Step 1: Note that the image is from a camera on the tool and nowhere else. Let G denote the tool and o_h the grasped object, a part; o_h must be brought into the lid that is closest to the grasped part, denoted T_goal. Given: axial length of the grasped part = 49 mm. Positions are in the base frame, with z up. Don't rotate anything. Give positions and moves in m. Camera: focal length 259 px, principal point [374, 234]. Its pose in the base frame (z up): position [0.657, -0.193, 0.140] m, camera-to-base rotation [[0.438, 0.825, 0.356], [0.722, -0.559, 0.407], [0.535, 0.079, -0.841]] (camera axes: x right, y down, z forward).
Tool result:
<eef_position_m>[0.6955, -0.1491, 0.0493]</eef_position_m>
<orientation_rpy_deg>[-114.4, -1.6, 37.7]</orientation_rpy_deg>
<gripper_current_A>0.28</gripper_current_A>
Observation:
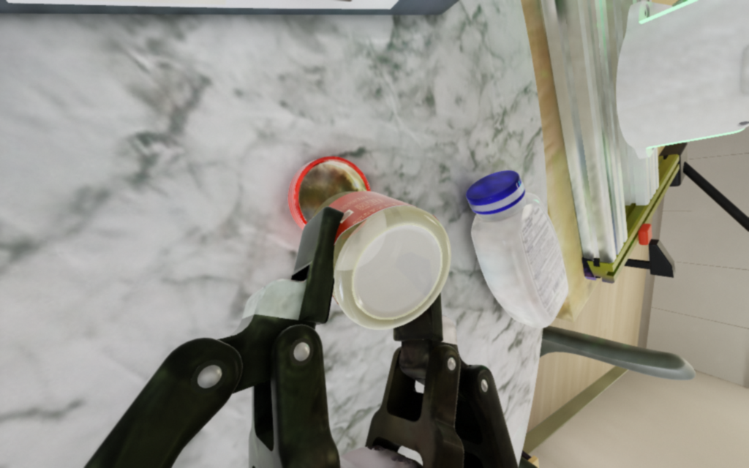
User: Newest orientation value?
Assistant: [-114.4, -1.6, 37.7]
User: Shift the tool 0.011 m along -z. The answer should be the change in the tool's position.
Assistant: [0.0000, 0.0000, -0.0110]
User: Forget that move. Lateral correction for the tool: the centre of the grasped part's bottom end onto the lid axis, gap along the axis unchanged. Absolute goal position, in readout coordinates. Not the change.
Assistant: [0.6809, -0.1411, 0.0493]
